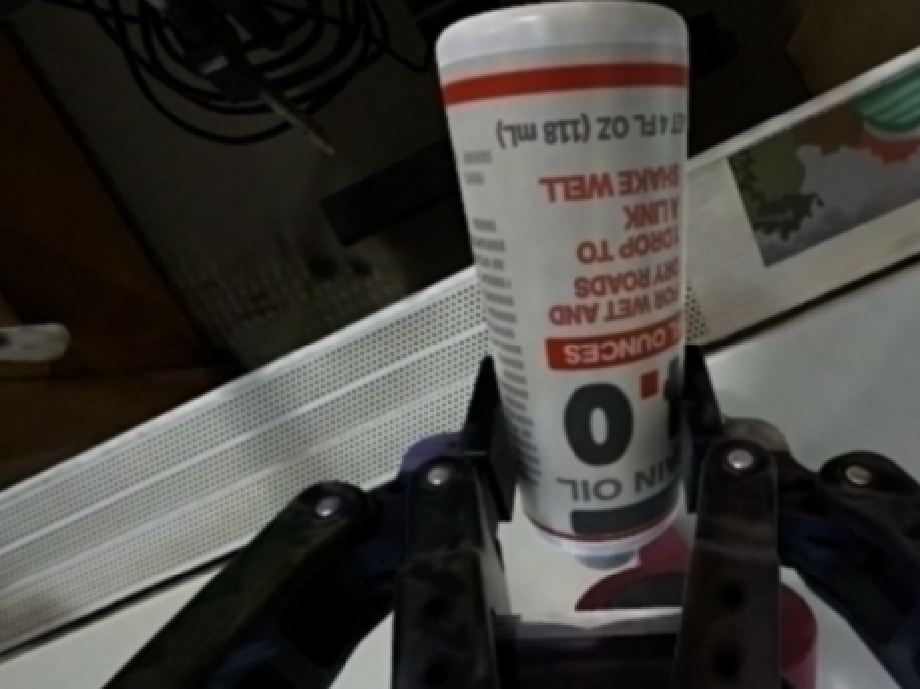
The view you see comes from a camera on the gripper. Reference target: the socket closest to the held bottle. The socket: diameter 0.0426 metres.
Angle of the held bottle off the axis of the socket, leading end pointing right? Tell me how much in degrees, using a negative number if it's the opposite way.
-1
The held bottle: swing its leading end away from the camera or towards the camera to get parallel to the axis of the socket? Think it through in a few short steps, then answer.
If it were straight, the held bottle would be seen about 67° from end-on
It's seen about 48° from end-on
Its tail end leans 67 - 48 = 19° towards the camera, so its leading end points away from the camera
Final answer: towards
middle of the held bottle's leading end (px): [605, 545]
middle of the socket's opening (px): [690, 609]
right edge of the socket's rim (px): [767, 607]
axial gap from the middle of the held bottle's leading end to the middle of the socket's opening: 19.6 mm
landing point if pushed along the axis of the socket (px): [609, 609]
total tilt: 20°
